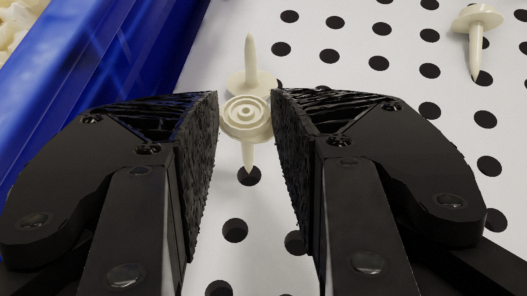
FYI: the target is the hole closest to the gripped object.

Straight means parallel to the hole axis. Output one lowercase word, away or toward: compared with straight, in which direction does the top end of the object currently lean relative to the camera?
away

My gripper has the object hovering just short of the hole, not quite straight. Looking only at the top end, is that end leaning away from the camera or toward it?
Away from the camera.
